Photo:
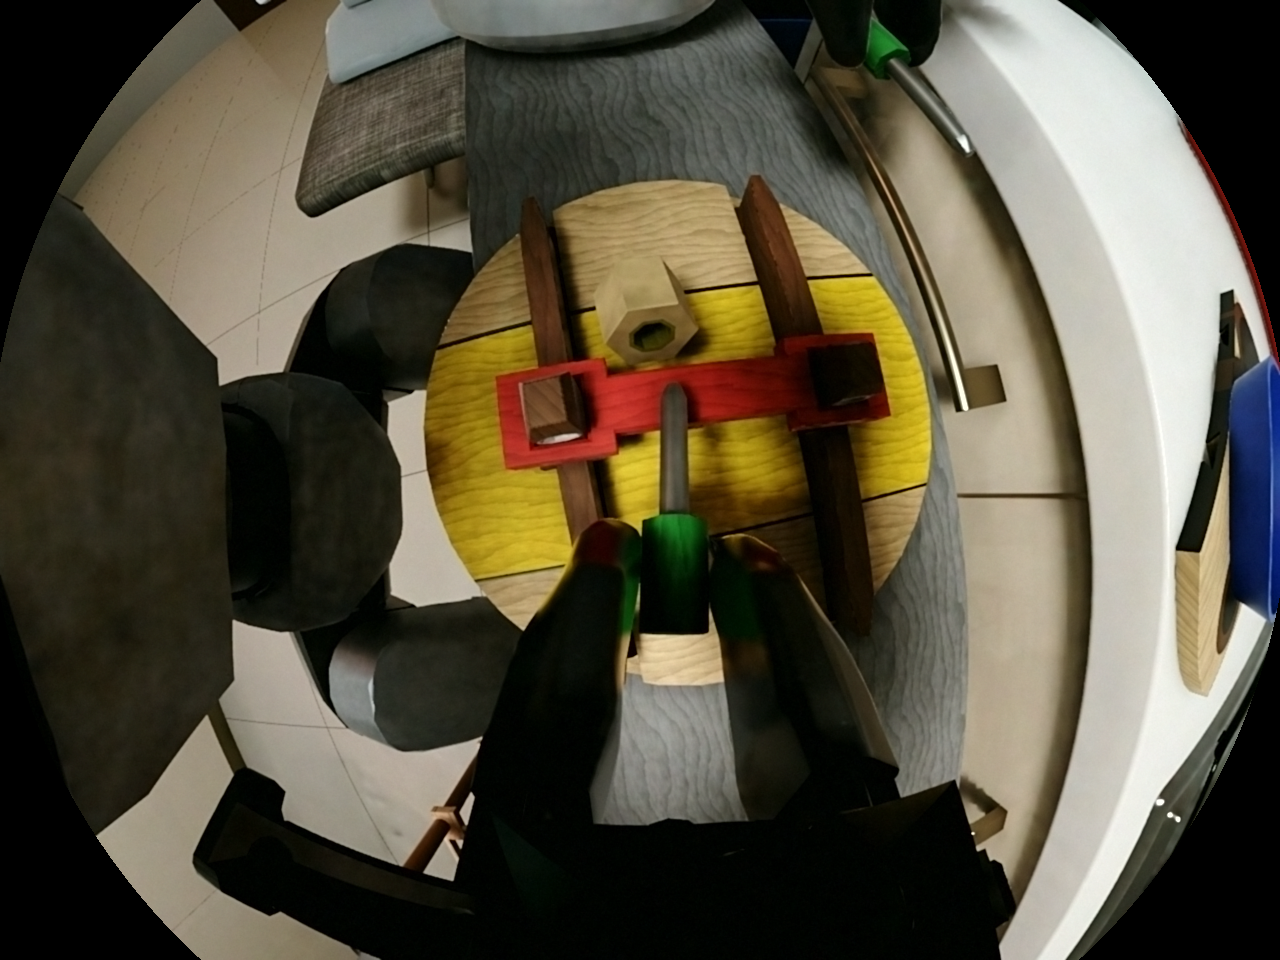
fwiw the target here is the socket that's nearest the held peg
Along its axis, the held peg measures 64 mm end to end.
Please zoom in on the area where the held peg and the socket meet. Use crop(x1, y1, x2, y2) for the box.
crop(540, 310, 760, 530)
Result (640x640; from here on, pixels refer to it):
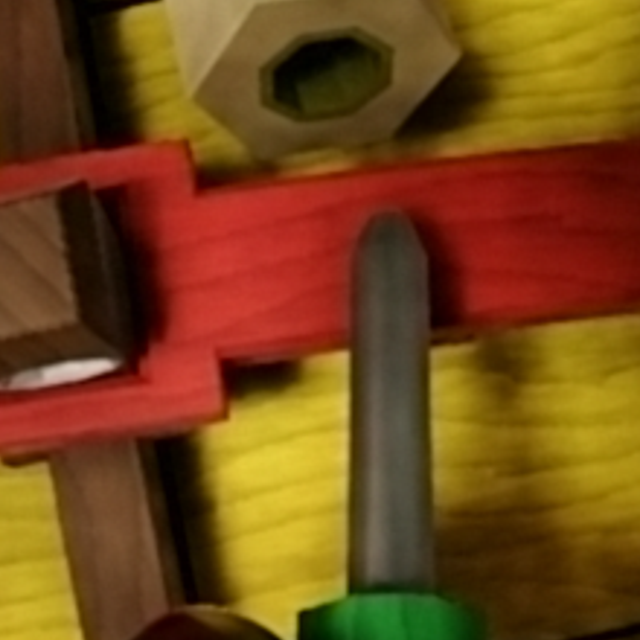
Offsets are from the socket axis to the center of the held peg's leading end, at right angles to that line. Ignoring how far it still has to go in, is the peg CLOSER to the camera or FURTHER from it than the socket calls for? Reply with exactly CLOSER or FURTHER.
FURTHER
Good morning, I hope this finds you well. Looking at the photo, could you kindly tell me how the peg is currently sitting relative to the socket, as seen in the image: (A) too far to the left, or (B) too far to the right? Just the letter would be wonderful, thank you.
B
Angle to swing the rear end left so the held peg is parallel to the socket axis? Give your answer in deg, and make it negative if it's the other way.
-13
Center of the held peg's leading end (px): (387, 220)
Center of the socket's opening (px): (326, 76)
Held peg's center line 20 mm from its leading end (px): (389, 413)
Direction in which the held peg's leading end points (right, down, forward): [0.03, -0.92, 0.38]
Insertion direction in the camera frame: [-0.21, -0.90, 0.38]
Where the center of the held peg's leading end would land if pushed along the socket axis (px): (346, 88)
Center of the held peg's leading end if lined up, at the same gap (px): (367, 209)
